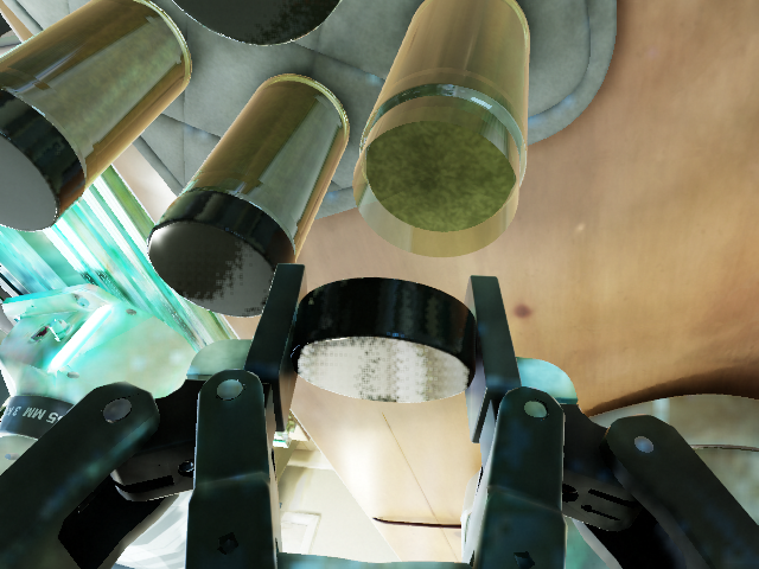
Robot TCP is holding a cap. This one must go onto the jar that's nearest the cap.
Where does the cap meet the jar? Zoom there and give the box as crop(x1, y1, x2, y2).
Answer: crop(240, 50, 690, 500)
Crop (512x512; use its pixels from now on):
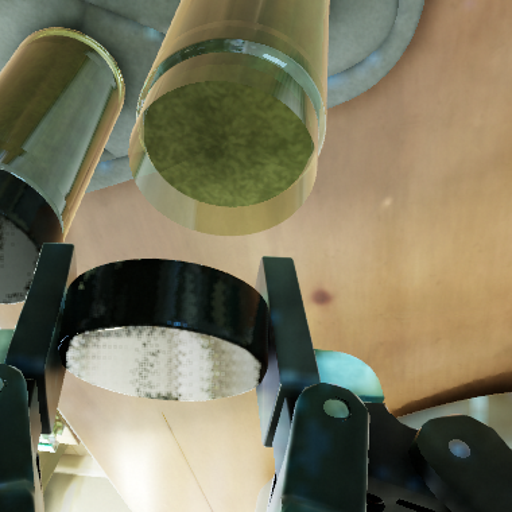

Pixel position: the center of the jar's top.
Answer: [225, 143]

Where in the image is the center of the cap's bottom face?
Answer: [166, 309]

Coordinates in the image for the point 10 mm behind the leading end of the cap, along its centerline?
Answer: [162, 352]

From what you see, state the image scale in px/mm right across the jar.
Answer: 4.5

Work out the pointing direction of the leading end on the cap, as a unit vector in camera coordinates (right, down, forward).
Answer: [0.10, -0.86, 0.50]

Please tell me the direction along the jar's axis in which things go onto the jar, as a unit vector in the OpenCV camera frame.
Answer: [0.20, -0.72, 0.67]

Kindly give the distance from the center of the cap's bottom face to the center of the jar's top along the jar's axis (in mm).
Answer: 30.1

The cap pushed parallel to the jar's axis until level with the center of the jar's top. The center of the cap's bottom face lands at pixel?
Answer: [189, 218]

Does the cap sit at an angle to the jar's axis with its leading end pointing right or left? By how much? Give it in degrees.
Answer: 7° left

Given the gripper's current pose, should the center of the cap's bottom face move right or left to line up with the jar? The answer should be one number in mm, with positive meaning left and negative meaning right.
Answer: -4.1

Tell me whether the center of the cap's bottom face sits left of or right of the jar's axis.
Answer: Left

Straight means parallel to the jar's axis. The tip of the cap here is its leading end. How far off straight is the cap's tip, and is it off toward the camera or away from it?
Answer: 12°, toward the camera

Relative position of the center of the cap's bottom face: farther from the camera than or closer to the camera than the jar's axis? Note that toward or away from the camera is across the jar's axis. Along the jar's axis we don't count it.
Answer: Farther

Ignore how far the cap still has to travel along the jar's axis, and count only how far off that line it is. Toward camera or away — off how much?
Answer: 24.6 mm away from the camera.

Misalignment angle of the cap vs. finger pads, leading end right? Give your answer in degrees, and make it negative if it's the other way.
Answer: 3
